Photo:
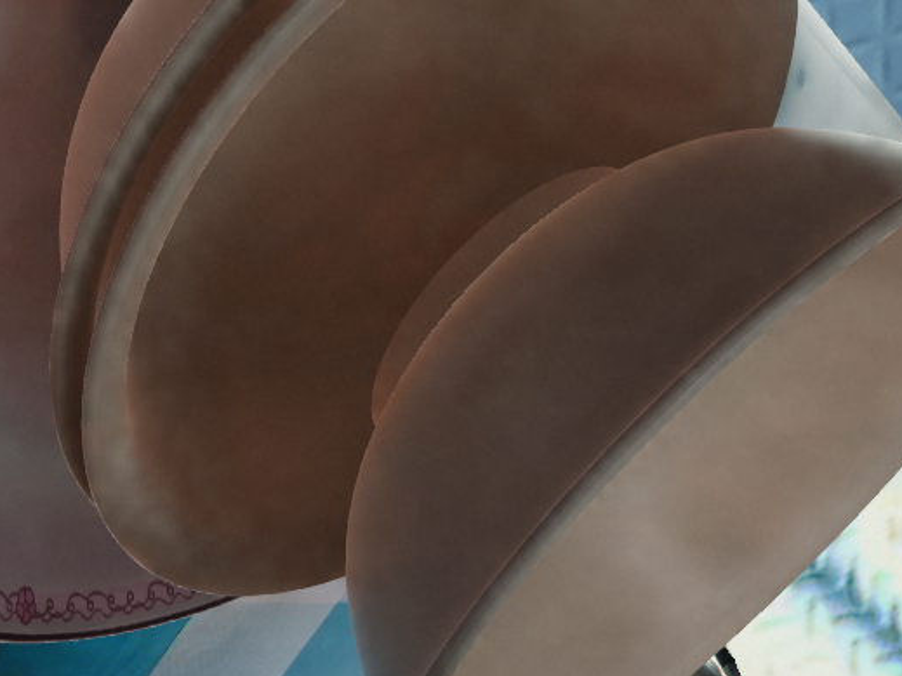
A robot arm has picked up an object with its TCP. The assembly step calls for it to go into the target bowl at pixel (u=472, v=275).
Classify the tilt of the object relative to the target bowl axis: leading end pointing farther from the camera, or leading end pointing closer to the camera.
closer

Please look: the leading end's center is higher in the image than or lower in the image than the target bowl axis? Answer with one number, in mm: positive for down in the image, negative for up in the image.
0.5

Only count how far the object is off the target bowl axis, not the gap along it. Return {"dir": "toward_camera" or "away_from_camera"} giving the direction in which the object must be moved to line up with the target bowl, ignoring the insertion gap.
{"dir": "toward_camera"}

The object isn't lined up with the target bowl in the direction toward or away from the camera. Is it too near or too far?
Too far

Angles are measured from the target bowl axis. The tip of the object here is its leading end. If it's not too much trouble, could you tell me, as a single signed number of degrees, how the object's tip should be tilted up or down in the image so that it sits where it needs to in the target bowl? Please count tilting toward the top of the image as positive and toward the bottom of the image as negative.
-2°

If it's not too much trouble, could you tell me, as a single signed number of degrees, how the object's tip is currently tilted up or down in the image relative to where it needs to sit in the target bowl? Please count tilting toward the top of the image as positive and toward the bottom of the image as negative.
+2°
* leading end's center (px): (509, 314)
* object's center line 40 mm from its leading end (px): (719, 515)
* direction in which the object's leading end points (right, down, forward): [-0.63, -0.68, 0.37]
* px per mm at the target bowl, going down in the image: 7.8
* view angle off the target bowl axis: 60°
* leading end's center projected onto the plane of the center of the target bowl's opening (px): (499, 304)
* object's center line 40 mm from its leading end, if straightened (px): (721, 504)
